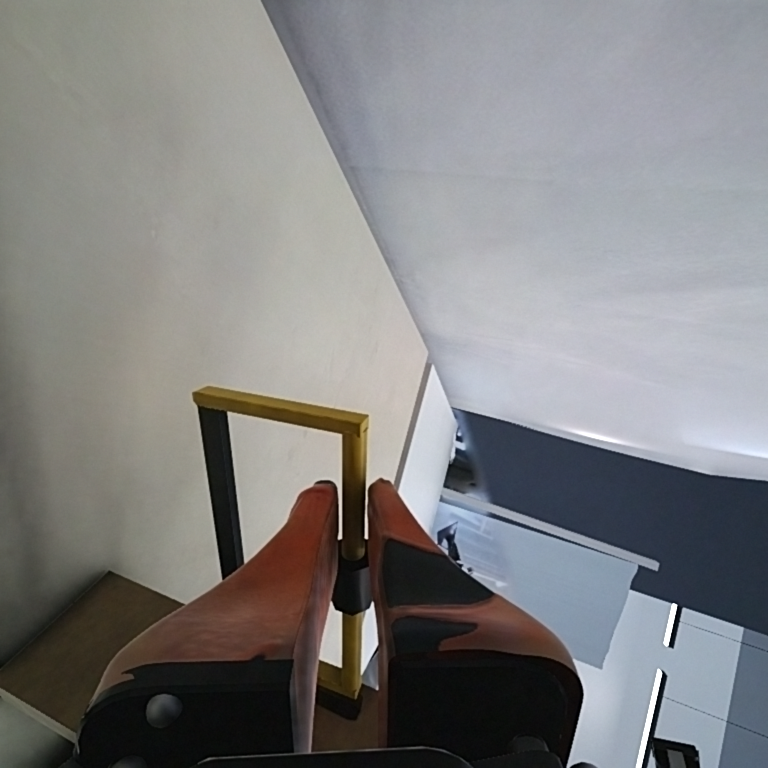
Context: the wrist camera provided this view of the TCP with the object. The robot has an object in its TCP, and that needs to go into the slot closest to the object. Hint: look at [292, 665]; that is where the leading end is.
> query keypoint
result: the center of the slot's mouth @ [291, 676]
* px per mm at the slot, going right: 2.8
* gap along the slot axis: 4 mm
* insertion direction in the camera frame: [-0.08, 0.87, 0.48]
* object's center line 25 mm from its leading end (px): [289, 618]
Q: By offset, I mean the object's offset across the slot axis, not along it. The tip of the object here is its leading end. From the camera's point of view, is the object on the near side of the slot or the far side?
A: The far side.
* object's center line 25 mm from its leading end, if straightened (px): [289, 627]
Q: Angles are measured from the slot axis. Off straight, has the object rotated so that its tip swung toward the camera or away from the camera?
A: Toward the camera
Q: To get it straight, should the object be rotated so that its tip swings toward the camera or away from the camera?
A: Away from the camera
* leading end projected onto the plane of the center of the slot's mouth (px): [292, 670]
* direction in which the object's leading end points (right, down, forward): [-0.04, 0.93, 0.35]
